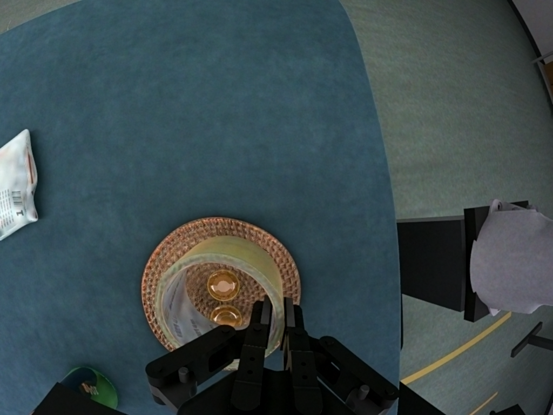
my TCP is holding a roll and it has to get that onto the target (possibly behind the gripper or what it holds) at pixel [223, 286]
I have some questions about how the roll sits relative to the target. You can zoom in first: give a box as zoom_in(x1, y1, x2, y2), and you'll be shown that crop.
zoom_in(120, 190, 290, 360)
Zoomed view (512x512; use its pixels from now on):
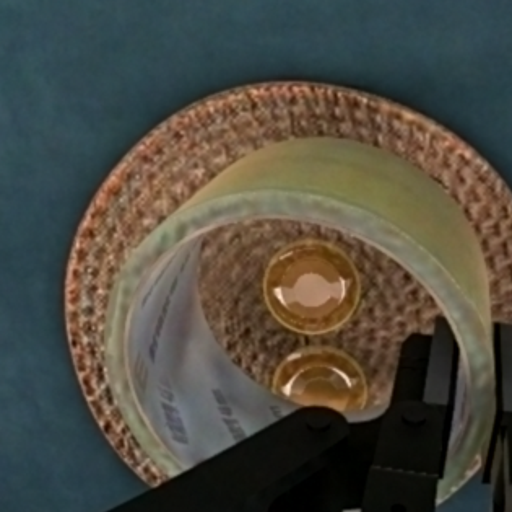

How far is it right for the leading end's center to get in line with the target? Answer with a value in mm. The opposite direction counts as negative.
-4.5

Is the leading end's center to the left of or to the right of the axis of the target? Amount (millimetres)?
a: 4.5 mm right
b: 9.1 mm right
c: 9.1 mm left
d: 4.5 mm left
a

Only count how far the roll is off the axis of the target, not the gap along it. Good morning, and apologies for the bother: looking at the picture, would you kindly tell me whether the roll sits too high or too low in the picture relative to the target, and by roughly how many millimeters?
Too high, by 3.9 mm

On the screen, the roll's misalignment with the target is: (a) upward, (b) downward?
(a) upward

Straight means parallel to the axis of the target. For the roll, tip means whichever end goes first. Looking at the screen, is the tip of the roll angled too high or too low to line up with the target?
Too high

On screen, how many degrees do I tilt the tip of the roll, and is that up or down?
10°, down

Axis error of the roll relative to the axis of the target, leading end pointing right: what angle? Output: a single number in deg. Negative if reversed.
11

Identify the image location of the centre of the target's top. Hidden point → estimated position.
(311, 289)

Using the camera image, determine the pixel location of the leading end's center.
(328, 293)

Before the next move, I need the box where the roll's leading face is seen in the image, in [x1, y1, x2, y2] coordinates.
[178, 137, 489, 427]

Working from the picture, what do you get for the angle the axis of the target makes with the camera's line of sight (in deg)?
13 deg

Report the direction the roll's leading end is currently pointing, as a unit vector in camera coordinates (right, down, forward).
[0.00, -0.10, 0.99]

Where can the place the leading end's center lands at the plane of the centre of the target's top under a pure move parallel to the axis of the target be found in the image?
(326, 277)

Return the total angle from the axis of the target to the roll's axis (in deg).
15 deg

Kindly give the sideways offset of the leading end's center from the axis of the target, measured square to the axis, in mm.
6.0 mm
